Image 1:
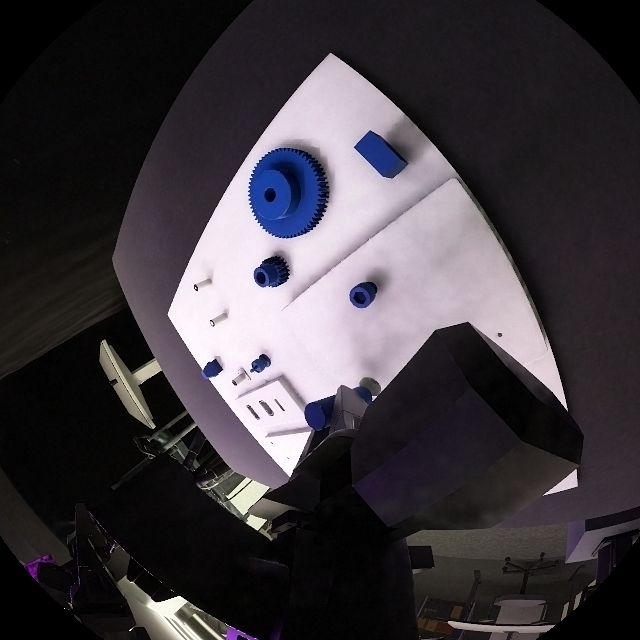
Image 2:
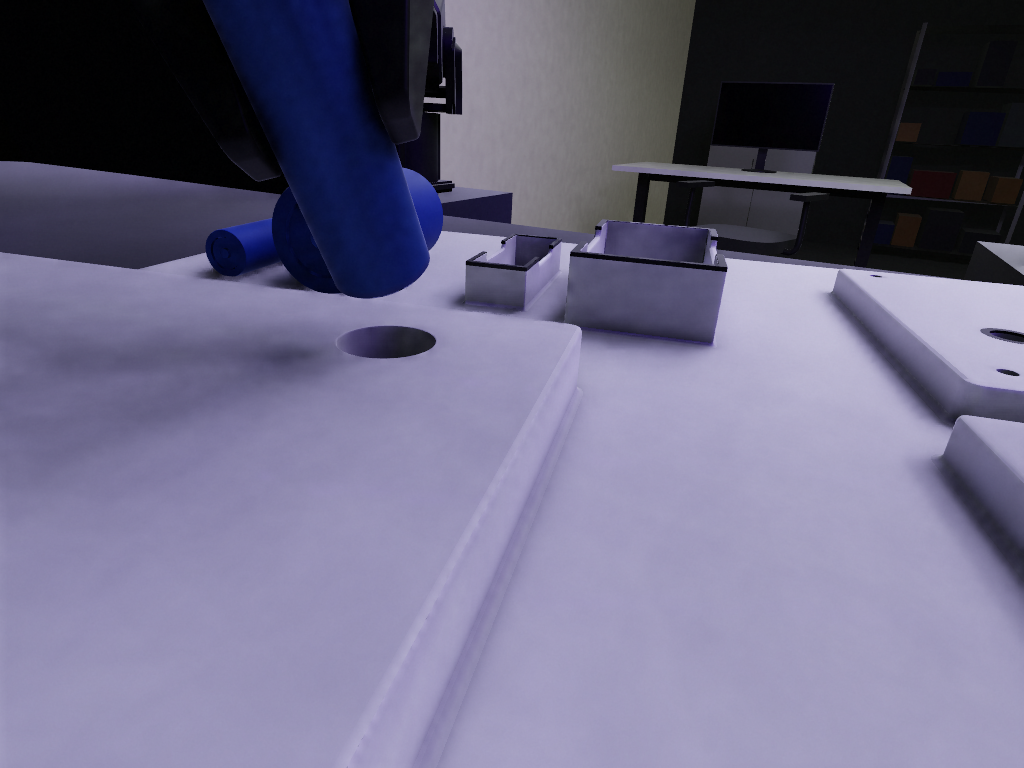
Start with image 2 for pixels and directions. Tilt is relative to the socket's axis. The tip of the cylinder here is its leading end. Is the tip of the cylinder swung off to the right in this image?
Yes.
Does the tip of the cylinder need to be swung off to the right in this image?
No.
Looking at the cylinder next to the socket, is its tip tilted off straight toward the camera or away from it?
Its tip is tilted off away from the camera.
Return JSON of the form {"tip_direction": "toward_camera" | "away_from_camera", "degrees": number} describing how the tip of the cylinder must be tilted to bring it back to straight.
{"tip_direction": "toward_camera", "degrees": 19.8}
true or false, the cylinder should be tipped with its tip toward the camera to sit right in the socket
true
